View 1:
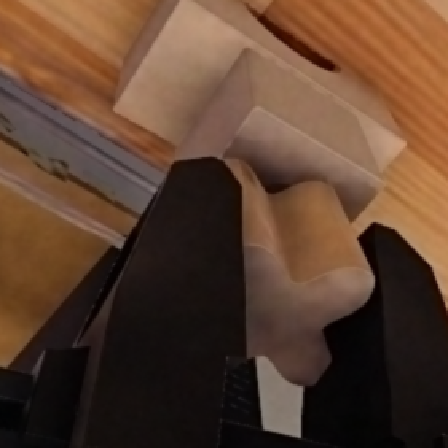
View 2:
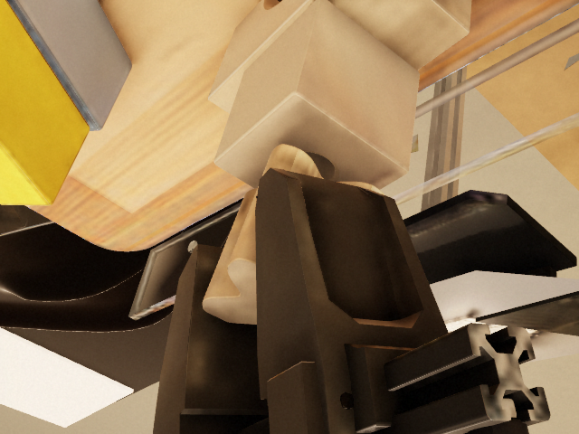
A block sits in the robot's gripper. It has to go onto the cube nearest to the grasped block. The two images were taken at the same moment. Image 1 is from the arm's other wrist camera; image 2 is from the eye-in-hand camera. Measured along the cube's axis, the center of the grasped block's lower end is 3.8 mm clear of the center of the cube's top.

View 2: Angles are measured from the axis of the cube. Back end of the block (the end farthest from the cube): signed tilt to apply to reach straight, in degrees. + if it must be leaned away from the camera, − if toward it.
2°
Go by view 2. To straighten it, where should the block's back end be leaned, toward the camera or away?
It should be leaned away from the camera.
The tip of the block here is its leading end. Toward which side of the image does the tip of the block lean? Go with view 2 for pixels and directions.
Right
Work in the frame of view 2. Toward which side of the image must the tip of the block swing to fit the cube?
Left
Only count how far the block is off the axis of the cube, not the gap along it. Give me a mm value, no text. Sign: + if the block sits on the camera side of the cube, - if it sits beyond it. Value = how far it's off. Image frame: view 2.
-4
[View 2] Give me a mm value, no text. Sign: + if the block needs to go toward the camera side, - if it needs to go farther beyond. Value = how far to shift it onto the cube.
4
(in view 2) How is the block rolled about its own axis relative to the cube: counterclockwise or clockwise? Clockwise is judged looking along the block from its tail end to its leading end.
Counterclockwise
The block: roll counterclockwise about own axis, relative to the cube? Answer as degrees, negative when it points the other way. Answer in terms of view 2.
+14
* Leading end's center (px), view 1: (256,226)
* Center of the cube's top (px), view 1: (278,205)
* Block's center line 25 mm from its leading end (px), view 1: (276,310)
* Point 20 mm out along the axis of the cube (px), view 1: (291,271)
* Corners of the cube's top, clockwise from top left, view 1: (256,104), (389,185), (297,288), (168,226)
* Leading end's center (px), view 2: (311,198)
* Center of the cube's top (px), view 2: (307,168)
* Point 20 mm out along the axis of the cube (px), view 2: (287,249)
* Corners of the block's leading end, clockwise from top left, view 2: (279,138), (391,193), (338,249), (239,202)
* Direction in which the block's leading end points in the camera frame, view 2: [0.25, -0.76, 0.60]
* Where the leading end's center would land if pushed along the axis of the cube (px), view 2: (314,184)
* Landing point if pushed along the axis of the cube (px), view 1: (254,214)
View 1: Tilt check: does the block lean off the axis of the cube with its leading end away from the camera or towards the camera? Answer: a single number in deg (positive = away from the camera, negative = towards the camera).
+3
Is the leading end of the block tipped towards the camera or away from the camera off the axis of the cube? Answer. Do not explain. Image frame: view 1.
Away
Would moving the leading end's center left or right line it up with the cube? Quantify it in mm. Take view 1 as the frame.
Right, 5 mm
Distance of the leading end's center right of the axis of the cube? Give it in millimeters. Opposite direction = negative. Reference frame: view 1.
-5
